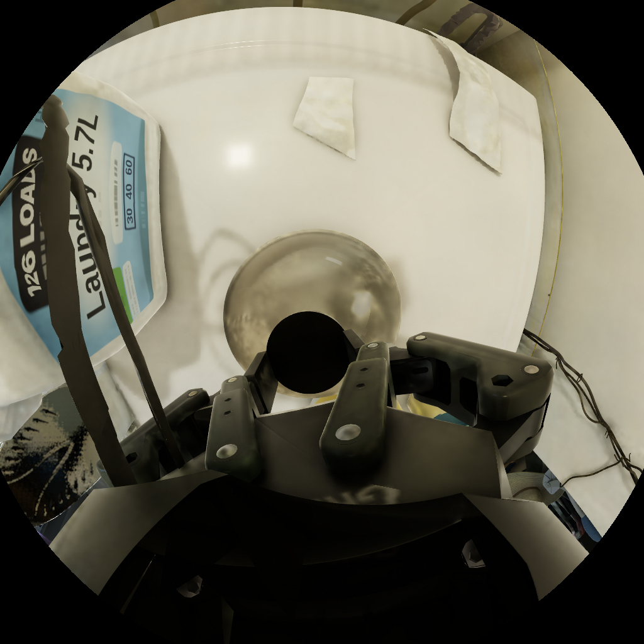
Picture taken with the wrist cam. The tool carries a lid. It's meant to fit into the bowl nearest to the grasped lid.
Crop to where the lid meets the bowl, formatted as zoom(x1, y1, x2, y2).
zoom(130, 100, 480, 450)
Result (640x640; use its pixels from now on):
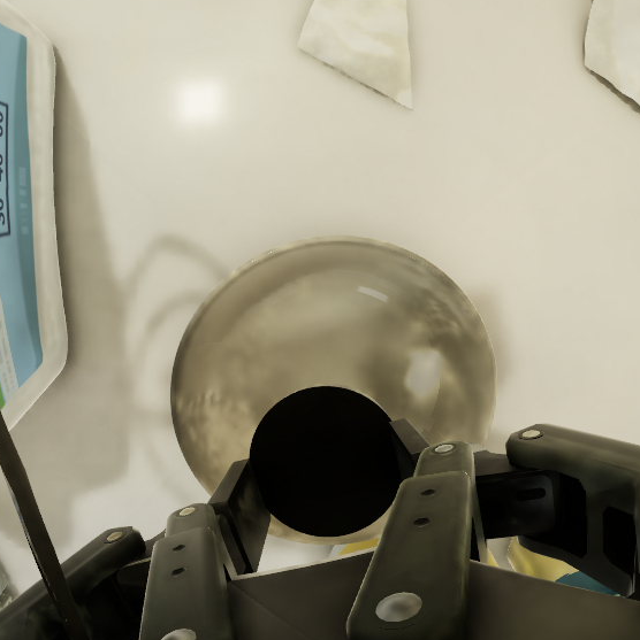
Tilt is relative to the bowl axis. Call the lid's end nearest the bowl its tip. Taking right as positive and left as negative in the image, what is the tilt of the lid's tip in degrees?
3.6°
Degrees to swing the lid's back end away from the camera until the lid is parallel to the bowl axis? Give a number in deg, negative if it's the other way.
16.7
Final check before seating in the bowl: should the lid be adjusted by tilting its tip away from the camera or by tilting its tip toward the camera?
It should be adjusted by tilting its tip 16.7° toward the camera.
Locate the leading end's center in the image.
x=328, y=454
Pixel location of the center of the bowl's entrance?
x=340, y=410
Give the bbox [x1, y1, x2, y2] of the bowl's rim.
[176, 243, 492, 540]
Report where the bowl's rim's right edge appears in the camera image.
x=493, y=373
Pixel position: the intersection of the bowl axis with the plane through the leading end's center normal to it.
x=352, y=448
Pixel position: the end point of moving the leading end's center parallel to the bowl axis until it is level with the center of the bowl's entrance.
x=320, y=416
